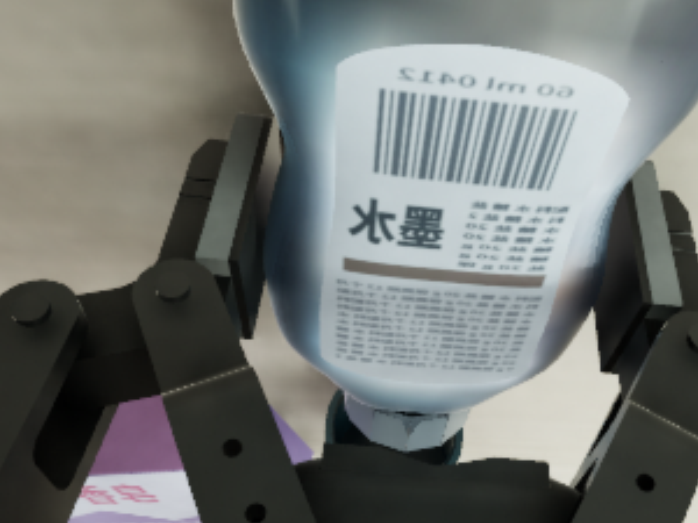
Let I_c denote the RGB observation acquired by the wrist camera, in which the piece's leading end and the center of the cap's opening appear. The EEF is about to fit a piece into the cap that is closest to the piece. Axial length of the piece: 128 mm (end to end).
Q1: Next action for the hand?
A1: Shift the piece 2 mm left and 1 mm to the near side. Then slide it straight in.
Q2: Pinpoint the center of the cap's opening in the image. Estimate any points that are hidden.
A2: (394, 427)
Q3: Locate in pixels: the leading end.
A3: (407, 391)
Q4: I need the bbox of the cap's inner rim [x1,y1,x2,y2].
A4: [333, 377, 454, 483]
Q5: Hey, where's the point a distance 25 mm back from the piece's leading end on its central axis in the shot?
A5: (417, 338)
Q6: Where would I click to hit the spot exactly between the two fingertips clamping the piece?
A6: (442, 174)
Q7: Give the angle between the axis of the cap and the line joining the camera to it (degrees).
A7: 28
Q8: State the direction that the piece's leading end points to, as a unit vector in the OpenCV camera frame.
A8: [-0.12, 0.54, 0.83]
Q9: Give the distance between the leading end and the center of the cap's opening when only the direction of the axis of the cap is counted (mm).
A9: 18
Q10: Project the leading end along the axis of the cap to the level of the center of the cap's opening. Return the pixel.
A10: (402, 424)
